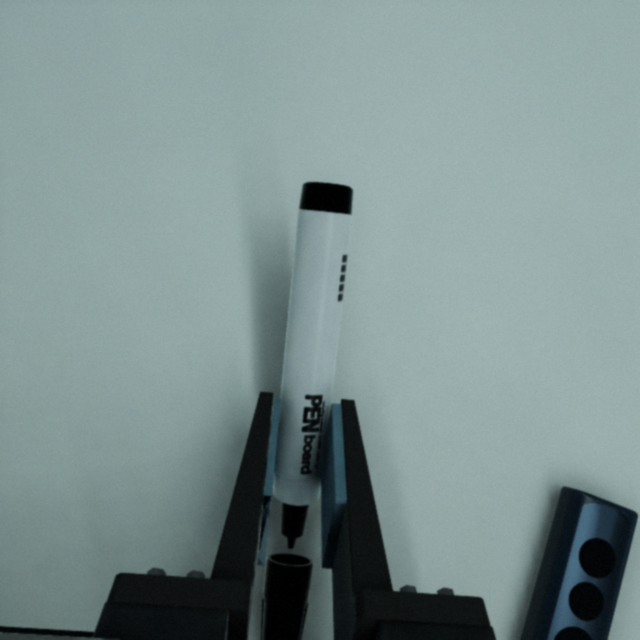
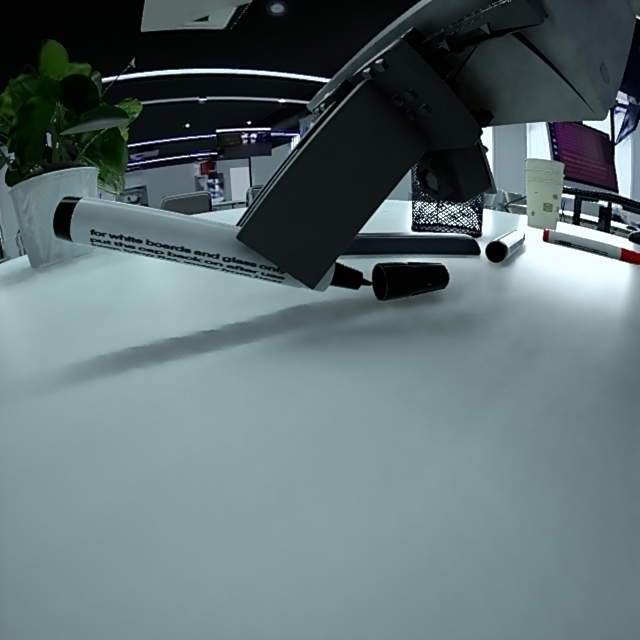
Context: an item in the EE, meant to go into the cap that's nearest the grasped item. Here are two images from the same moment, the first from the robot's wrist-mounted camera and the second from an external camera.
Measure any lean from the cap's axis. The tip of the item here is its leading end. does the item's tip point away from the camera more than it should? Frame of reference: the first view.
yes
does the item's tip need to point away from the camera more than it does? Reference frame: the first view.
no
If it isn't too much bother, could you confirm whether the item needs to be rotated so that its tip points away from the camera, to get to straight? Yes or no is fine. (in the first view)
No
